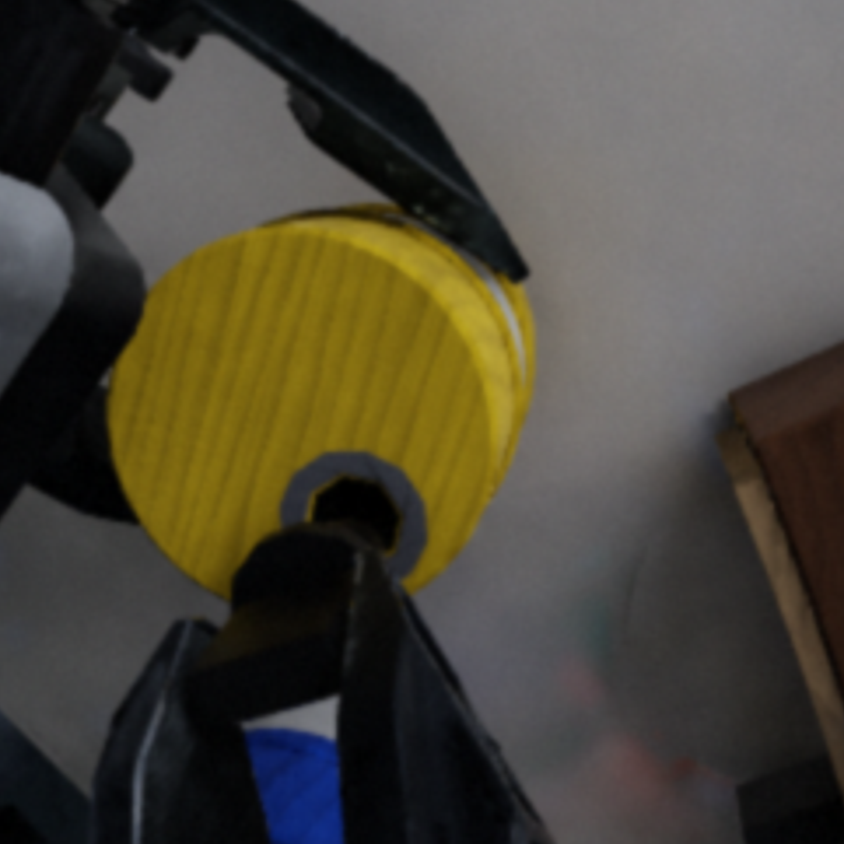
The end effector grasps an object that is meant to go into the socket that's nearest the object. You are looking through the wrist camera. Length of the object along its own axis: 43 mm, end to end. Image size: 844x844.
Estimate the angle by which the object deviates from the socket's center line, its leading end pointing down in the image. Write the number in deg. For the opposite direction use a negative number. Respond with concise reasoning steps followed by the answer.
Leading end at [351, 550]
30 mm back along its center line: [296, 637]
If it were straight, that would be at [295, 632]
The difference has a component of 4.9 px down in the image
At about 7.44 px/mm, that's 4.9 / 7.44 = 0.7 mm
Its rear end leans asin(0.7 / 30) = 1° that way, so its leading end points up in the image
Final answer: -1

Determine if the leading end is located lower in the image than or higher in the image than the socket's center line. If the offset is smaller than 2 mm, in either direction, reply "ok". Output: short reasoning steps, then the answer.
Leading end at [351, 550], socket at [352, 523]
Gap along the axis ≈ 1.3 mm
Pushed straight in, it lands at [353, 547]
Its miss has a component of 23.2 px down in the image
Scale that way ≈ 6.41 px/mm
Offset = 23.2 / 6.41 = 3.6 mm
Final answer: lower

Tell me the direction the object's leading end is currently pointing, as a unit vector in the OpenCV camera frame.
[0.31, -0.32, 0.90]

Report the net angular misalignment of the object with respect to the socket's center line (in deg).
1
